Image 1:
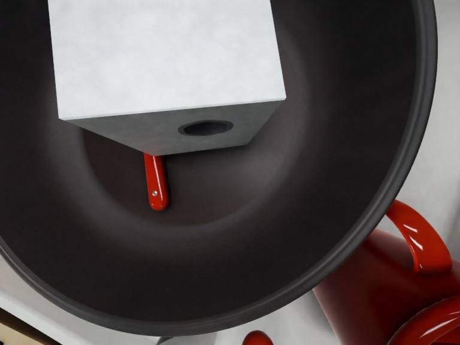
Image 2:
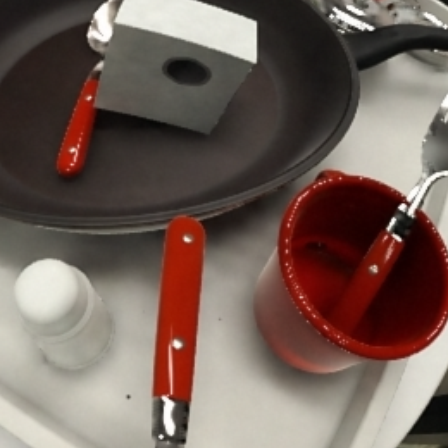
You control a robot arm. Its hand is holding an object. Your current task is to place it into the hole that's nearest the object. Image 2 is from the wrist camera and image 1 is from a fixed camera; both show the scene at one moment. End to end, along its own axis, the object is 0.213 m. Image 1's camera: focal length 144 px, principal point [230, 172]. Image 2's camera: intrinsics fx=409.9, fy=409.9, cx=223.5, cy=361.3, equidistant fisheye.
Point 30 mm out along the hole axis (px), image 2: [181, 104]
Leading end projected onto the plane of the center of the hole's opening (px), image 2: [204, 73]
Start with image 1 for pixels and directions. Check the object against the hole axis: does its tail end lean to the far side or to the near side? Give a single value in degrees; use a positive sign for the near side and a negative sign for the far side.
+15
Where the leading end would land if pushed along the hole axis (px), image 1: [225, 125]
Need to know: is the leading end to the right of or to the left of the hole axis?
Right
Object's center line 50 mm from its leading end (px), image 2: [178, 310]
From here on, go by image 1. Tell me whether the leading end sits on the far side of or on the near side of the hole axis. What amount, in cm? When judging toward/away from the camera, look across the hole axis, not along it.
Near side, 0.18 cm
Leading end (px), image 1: [255, 332]
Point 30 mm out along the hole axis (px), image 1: [214, 184]
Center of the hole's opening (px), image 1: [206, 129]
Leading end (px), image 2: [187, 219]
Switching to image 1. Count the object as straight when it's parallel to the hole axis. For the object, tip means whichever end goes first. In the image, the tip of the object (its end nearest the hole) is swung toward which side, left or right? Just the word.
right
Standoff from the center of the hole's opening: 10.49 cm
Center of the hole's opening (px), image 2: [186, 71]
